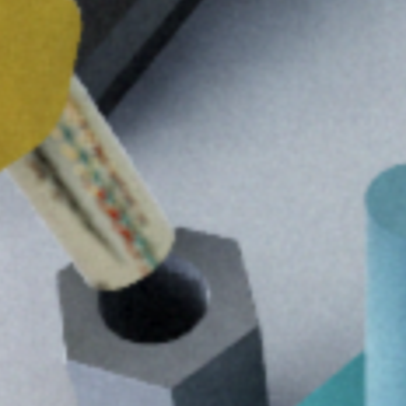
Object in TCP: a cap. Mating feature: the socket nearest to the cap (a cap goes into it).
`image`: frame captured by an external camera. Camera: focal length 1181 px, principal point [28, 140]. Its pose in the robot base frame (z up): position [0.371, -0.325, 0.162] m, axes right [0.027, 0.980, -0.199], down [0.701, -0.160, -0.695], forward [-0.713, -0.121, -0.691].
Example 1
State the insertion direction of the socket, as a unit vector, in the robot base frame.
[0.00, 0.00, -1.00]
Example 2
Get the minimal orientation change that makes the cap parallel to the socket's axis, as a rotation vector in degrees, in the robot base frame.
[-20, 14, 0]
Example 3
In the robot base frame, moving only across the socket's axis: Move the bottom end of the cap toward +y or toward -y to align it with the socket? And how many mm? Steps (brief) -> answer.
Move to the right ≈ 1.8 mm, along [-0.07, 1.00, 0.00]
Move away from the viewer ≈ -2.8 mm, along [-1.00, -0.07, 0.00]
y: 1.8 × 1.0 + -2.8 × -0.07 = 2.0 mm
Answer: 2.0 mm +y
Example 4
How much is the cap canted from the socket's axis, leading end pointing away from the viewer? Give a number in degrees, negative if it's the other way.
-16
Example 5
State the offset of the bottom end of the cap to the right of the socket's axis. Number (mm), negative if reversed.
-1.8
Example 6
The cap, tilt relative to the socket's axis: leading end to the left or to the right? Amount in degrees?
19 degrees right
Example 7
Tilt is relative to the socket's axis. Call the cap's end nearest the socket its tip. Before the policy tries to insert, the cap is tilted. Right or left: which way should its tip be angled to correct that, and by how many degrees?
Left, 19 degrees
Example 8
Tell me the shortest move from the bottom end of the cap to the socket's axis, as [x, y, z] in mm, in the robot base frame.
[2.6, 2.0, 0.0]
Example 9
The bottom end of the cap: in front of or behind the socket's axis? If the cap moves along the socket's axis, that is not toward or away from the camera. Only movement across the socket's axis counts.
behind
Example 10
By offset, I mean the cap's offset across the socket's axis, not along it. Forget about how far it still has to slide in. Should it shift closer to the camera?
Yes
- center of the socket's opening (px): [153, 297]
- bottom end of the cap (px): [128, 252]
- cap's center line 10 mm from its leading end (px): [87, 193]
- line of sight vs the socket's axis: 37 degrees
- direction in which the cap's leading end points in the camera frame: [0.52, 0.74, 0.42]
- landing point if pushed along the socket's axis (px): [135, 283]
